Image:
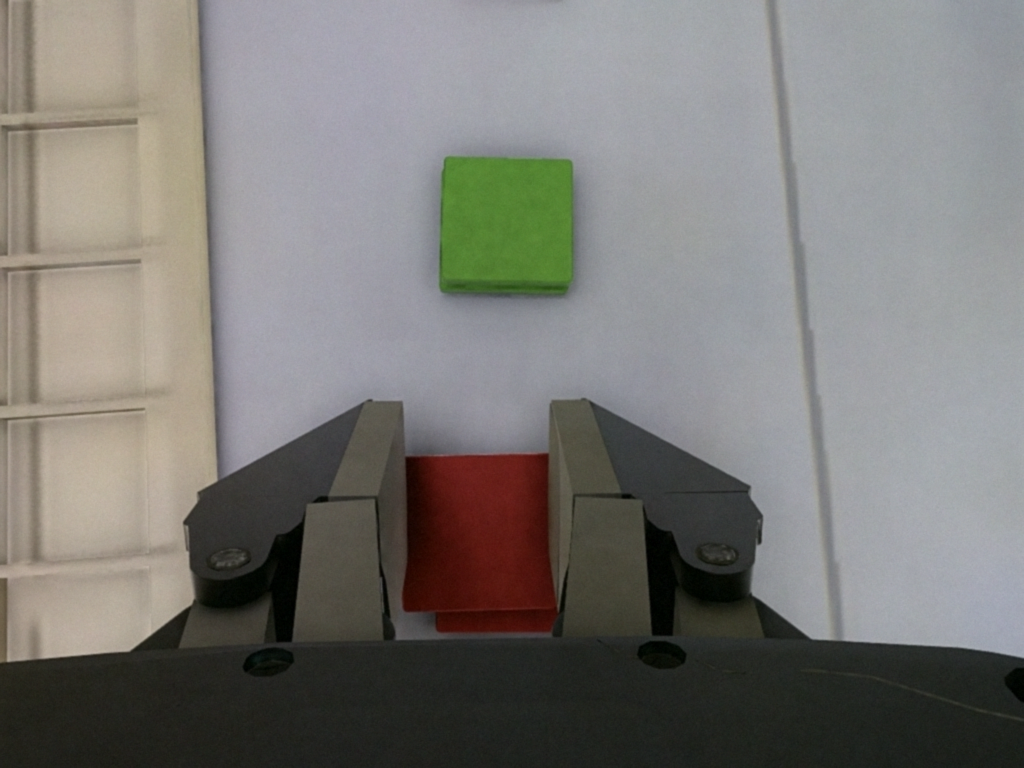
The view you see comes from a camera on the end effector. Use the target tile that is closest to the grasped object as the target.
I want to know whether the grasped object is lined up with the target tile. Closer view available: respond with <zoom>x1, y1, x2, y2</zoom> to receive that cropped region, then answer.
<zoom>290, 320, 640, 670</zoom>
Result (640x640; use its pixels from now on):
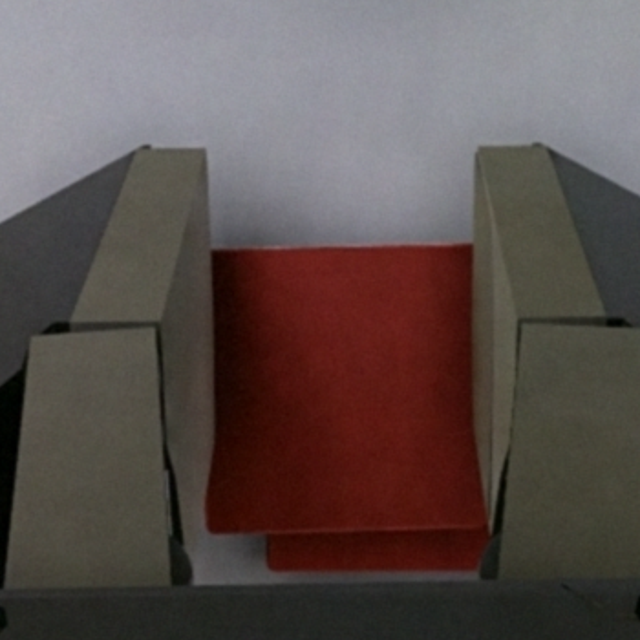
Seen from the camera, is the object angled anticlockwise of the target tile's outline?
Yes
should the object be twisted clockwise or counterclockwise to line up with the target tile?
clockwise
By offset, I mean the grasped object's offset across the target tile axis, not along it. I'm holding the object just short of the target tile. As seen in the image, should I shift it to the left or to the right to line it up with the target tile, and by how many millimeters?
To the right, 5.0 mm
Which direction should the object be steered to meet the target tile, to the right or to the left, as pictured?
It should be steered to the right.
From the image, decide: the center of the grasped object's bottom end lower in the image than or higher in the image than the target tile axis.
higher
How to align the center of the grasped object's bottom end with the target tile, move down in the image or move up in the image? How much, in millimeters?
down, 5.6 mm
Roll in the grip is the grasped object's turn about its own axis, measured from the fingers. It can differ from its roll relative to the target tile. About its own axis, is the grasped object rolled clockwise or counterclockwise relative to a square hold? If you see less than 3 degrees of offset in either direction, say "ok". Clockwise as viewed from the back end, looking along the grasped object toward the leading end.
ok
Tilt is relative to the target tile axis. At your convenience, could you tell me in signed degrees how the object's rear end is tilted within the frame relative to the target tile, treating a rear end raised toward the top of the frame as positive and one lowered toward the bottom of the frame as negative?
-6.8°
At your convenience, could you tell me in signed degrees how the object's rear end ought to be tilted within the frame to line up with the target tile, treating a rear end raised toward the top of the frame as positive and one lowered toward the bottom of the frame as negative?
+6.8°
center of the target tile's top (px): (393, 442)
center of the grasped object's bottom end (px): (345, 385)
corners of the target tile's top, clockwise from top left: (268, 315), (517, 316), (520, 572), (264, 573)
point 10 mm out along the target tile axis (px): (396, 444)
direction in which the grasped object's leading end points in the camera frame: [-0.03, 0.05, 1.00]
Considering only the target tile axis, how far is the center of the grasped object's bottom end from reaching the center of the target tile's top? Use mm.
Can't tell exactly when looking along the axis: roughly 15 to 34 mm. A side view would help.
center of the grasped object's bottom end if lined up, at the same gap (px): (399, 446)
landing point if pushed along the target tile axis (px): (344, 387)
